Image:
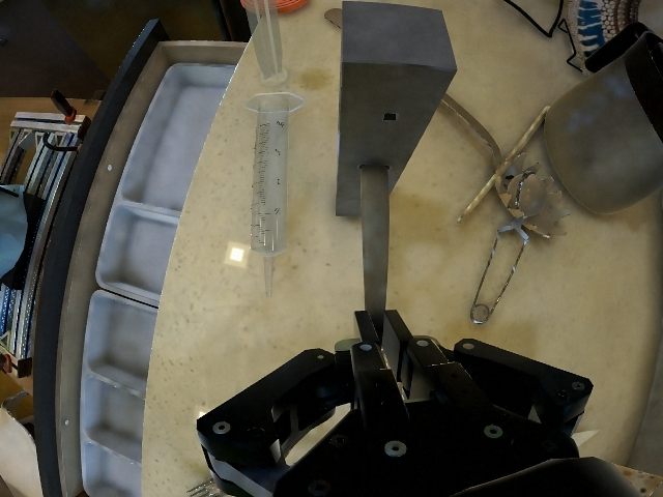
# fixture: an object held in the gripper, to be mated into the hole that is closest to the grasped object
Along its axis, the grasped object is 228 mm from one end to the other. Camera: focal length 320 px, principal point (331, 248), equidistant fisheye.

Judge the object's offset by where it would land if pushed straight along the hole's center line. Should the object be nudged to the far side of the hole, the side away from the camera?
Yes
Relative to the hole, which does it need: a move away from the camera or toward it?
away
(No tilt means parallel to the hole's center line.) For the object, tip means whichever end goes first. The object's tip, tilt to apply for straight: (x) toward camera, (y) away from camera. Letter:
y
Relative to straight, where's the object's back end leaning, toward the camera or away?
It's leaning away from the camera.
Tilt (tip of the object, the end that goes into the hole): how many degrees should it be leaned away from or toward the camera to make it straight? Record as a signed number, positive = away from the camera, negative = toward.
9°
